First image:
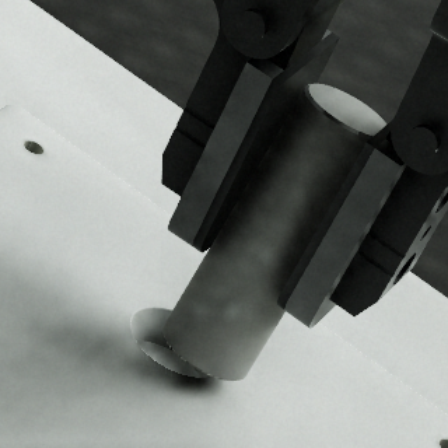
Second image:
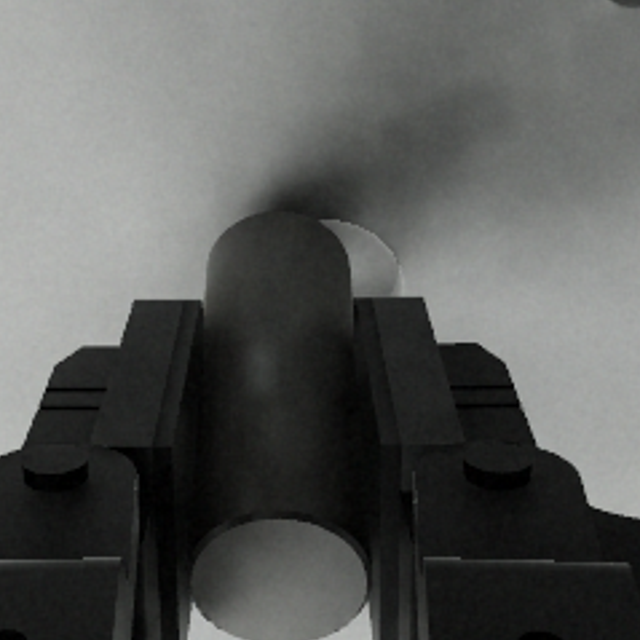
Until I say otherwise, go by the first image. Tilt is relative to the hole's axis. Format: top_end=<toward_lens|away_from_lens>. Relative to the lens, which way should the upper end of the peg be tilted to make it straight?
top_end=toward_lens

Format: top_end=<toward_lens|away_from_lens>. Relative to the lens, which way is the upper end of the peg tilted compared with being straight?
top_end=away_from_lens

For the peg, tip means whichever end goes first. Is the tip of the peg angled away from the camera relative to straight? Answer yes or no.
no

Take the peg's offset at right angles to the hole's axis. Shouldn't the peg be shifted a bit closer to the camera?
No

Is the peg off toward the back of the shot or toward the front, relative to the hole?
Toward the front

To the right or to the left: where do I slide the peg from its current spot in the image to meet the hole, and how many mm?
To the left, 5 mm

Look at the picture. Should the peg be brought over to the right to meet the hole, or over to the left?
left

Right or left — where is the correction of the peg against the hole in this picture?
Left
